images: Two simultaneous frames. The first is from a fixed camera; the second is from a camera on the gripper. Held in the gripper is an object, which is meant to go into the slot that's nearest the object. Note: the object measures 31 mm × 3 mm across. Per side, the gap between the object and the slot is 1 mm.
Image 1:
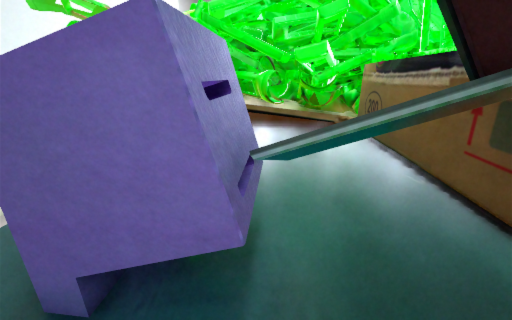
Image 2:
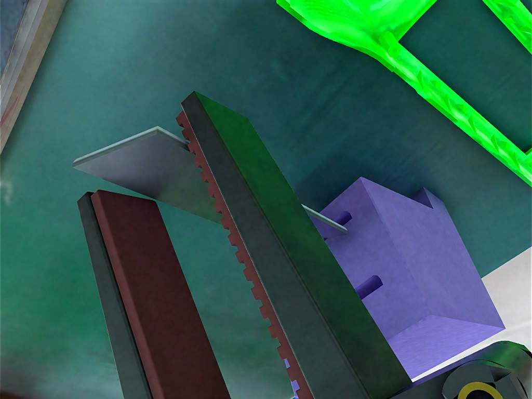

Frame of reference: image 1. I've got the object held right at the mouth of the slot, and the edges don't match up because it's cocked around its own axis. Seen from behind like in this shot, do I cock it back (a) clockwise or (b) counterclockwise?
b
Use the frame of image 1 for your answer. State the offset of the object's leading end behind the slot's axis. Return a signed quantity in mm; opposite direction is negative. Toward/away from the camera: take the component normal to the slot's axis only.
-3.1
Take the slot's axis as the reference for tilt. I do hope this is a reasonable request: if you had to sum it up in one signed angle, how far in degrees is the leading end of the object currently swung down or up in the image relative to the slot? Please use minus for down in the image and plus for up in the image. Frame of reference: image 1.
-2°
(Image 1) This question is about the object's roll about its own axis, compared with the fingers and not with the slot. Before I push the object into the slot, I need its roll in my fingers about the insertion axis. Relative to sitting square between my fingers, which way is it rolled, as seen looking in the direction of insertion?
Clockwise
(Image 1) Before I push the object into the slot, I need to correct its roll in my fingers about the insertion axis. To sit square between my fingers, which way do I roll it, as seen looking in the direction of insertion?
Counterclockwise
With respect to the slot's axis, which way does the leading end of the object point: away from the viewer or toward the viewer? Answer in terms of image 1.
Away
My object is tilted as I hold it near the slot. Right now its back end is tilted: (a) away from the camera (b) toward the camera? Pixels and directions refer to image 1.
b
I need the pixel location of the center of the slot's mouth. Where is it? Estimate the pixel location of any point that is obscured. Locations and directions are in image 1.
(247, 171)
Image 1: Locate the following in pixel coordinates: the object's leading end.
(270, 157)
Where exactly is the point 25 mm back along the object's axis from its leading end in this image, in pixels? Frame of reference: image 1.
(346, 134)
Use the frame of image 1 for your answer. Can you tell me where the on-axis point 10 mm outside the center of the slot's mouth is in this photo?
(274, 164)
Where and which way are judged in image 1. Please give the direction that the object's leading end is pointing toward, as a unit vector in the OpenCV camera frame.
[-0.88, 0.26, 0.39]
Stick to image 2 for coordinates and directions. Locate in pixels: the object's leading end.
(311, 237)
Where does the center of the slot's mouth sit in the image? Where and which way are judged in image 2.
(321, 237)
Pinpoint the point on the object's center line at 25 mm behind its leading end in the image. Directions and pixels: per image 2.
(274, 220)
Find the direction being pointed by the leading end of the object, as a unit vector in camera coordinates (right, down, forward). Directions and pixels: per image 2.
[0.58, 0.29, 0.76]
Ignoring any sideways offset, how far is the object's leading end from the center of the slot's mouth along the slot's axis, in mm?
9.5 mm
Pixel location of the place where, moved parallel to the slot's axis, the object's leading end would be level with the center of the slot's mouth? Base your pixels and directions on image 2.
(327, 241)
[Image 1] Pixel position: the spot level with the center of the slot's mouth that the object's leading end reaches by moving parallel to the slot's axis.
(243, 163)
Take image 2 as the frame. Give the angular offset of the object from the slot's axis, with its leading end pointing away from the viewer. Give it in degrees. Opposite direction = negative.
12
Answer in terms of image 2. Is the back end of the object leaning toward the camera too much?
Yes
